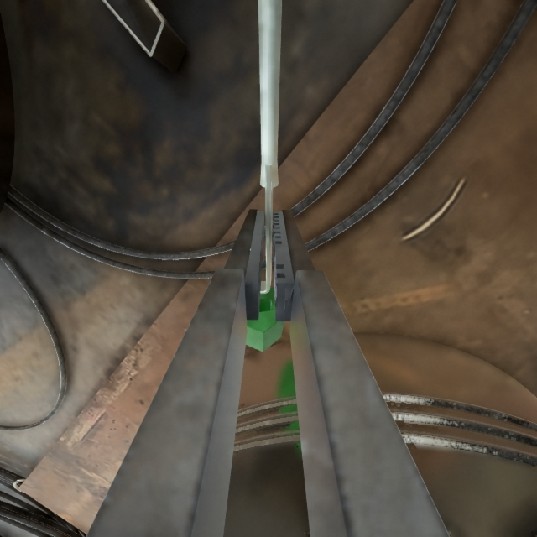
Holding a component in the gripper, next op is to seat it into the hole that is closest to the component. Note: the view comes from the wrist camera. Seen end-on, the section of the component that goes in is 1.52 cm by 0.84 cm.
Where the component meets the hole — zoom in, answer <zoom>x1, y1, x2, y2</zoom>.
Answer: <zoom>210, 250, 310, 350</zoom>
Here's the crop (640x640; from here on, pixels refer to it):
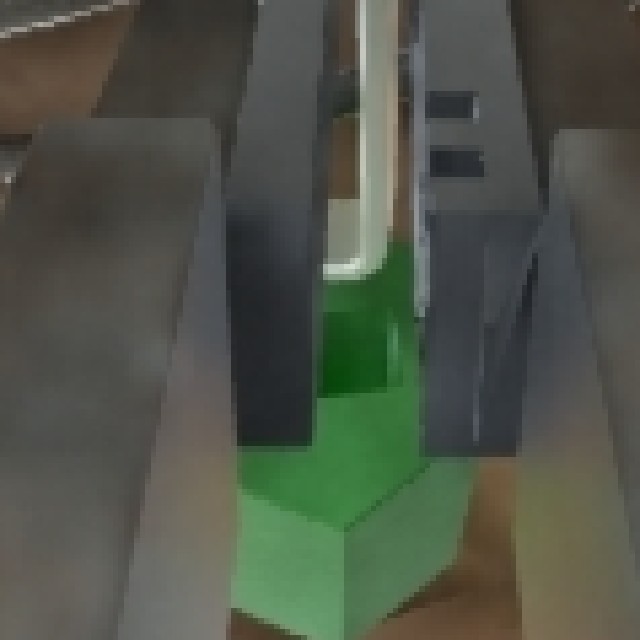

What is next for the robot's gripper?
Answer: Tilt the component's tail end 8.2 degrees to the near side, pivoting on its leading end. Twist it 14.7 degrees counterclockwise, as seen from its tail end. Move the component 1 mm right and 3 mm to the near side. Then push it straight in.

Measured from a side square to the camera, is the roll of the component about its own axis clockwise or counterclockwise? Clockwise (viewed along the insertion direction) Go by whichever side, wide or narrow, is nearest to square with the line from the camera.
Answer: clockwise
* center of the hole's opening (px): [320, 355]
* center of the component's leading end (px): [309, 244]
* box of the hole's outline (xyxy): [237, 305, 405, 408]
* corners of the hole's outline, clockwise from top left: [237, 324], [391, 305], [405, 387], [245, 408]
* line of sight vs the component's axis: 37.9 degrees
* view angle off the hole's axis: 25.0 degrees
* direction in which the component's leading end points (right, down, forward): [0.00, 0.68, 0.73]
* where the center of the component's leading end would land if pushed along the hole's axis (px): [311, 328]
